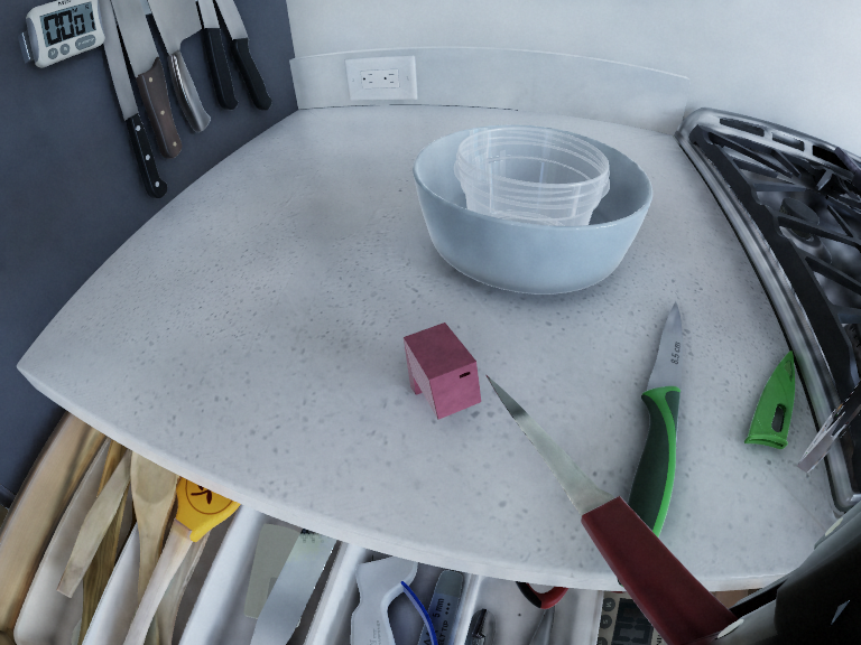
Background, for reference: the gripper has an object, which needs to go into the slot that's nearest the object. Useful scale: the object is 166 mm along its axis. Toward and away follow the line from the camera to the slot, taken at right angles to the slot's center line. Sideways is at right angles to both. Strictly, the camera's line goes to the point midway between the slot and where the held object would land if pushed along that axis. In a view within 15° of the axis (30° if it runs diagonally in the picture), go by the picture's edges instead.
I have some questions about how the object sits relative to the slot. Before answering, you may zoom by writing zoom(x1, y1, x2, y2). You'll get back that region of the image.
zoom(430, 320, 550, 440)
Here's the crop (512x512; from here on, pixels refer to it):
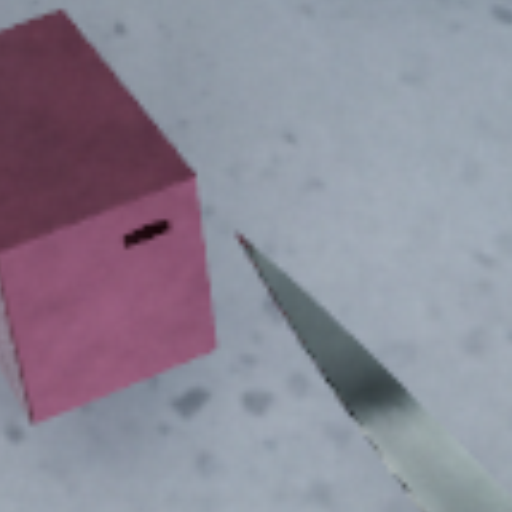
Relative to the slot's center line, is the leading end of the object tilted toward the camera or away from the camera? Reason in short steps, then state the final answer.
Leading end at [236, 233]
30 mm back along its center line: [384, 410]
If it were straight, that would be at [390, 426]
The difference has a component of 15.6 px toward the camera
At about 6.59 px/mm, that's 15.6 / 6.59 = 2.4 mm
Its back end leans asin(2.4 / 30) = 5° that way, so its leading end points away from the camera
Final answer: Away
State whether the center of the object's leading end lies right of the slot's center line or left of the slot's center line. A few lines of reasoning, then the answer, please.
Leading end at [236, 233], slot at [146, 232]
Gap along the axis ≈ 7.1 mm
Pushed straight in, it lands at [205, 194]
Its miss has a component of 69.8 px right
Scale that way ≈ 9.81 px/mm
Offset = 69.8 / 9.81 = 7.1 mm
Final answer: Right
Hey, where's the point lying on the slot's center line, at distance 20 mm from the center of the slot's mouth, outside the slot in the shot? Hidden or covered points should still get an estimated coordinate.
[234, 353]
